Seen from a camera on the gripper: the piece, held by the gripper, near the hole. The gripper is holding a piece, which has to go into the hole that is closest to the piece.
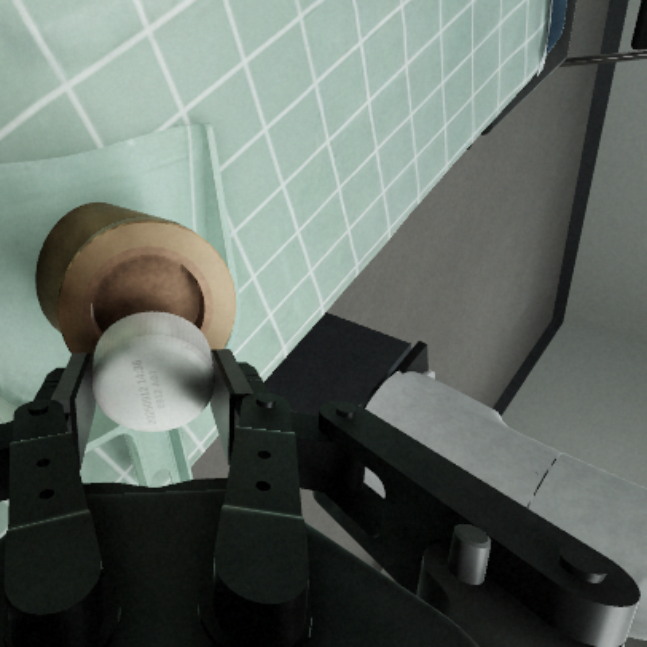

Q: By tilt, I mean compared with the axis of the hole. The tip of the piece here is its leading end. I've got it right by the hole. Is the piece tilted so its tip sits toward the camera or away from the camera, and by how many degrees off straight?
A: Tip toward the camera, 14°

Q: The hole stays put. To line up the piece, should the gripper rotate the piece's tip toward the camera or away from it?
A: Rotate the tip 14° away from the camera.

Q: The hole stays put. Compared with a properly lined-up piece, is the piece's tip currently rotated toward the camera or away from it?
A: The tip is rotated 14° toward the camera.

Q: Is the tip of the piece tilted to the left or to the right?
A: The tip is tilted to the right.

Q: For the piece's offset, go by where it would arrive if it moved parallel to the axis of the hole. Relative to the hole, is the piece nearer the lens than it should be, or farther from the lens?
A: Farther
